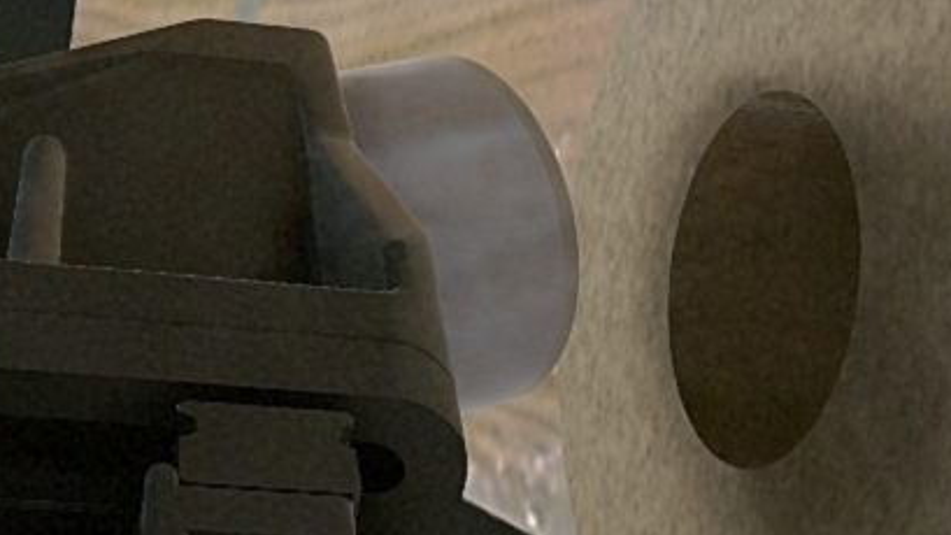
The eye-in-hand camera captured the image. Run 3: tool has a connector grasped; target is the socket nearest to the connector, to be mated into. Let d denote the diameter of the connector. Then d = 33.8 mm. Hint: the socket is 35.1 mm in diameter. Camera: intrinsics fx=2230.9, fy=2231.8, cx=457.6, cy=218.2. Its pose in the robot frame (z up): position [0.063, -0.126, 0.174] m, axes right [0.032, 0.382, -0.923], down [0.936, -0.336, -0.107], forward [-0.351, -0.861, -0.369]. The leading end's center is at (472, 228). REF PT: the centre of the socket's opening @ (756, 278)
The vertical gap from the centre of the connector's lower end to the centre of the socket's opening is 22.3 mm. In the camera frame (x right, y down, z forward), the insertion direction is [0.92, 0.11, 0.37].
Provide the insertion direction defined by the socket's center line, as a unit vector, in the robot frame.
[0.00, 0.00, -1.00]
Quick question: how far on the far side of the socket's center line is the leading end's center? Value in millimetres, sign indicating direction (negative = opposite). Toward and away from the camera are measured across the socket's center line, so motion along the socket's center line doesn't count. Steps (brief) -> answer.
Leading end at (472, 228), socket at (756, 278)
Gap along the axis ≈ 22.3 mm
Pushed straight in, it lands at (680, 251)
Its miss has a component of 79.0 px away from the camera
Scale that way ≈ 4.99 px/mm
Offset = 79.0 / 4.99 = 15.8 mm
Answer: 15.8
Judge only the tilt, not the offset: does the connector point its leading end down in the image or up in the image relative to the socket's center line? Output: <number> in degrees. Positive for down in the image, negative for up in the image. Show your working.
Leading end at (472, 228)
10 mm back along its center line: (386, 247)
If it were straight, that would be at (374, 216)
The difference has a component of 29.4 px down in the image
At about 10.72 px/mm, that's 29.4 / 10.72 = 2.7 mm
Its tail end leans asin(2.7 / 10) = 16° that way, so its leading end points up in the image
Answer: -16
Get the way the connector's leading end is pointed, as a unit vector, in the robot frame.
[-0.34, -0.11, -0.93]
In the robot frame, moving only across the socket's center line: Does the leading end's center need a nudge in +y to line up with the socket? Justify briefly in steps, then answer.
Move down in the image ≈ 1.7 mm, along [0.93, -0.37, 0.00]
Move away from the camera ≈ -15.8 mm, along [-0.37, -0.93, 0.00]
y: 1.7 × -0.37 + -15.8 × -0.93 = 14.1 mm
Answer: Yes
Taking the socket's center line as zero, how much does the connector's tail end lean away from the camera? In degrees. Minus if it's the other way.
-14
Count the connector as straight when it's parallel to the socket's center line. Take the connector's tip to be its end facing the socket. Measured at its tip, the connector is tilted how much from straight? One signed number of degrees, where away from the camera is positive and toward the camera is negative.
+14°
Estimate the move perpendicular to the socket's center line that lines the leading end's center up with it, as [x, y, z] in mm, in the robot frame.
[7.5, 14.1, 0.0]
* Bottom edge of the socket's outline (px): (735, 467)
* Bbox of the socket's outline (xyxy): [668, 90, 860, 468]
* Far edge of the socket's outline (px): (670, 268)
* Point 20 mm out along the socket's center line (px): (560, 257)
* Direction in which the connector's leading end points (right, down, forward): [0.81, -0.18, 0.56]
